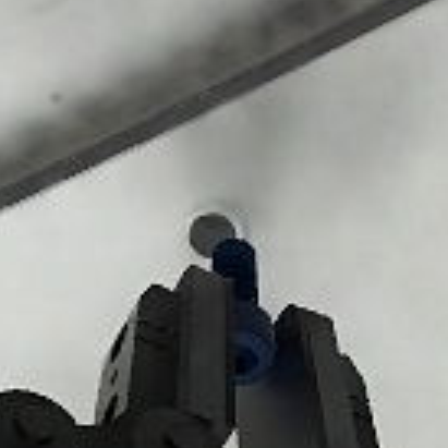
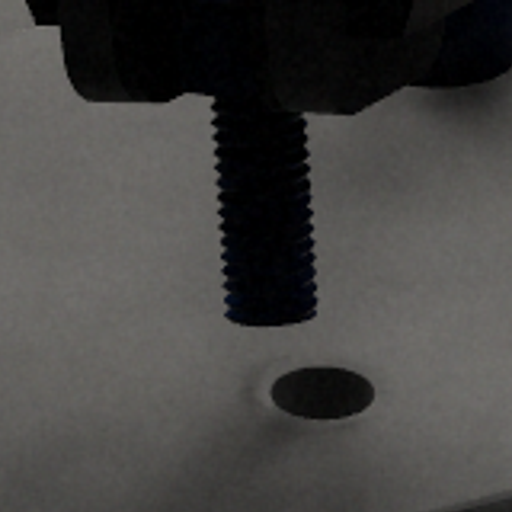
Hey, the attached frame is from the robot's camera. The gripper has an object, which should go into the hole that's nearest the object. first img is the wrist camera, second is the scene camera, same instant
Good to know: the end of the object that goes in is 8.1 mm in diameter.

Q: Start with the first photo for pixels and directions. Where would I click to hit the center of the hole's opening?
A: (212, 236)
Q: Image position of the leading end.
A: (233, 254)
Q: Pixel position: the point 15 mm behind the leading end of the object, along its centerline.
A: (234, 307)
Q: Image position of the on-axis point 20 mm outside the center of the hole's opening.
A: (201, 279)
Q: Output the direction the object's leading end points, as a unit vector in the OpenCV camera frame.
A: [0.00, -0.39, 0.92]
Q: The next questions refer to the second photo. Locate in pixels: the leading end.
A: (272, 316)
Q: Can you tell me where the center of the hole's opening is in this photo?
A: (322, 391)
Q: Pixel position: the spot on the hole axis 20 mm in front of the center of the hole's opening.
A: (327, 183)
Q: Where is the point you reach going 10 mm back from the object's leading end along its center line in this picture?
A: (264, 201)
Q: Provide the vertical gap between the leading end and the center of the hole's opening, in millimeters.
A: 7
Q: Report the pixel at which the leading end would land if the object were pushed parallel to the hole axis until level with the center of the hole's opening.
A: (271, 387)
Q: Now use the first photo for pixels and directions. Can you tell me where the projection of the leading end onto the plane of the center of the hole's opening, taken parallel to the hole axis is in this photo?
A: (236, 239)
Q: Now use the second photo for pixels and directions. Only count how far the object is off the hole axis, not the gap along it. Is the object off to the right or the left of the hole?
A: It's off to the left.
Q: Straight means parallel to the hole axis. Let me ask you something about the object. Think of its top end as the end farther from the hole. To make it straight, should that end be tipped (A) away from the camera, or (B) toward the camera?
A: B
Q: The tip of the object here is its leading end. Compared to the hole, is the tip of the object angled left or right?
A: Right.
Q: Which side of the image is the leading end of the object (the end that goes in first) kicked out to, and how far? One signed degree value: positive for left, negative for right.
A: -4°
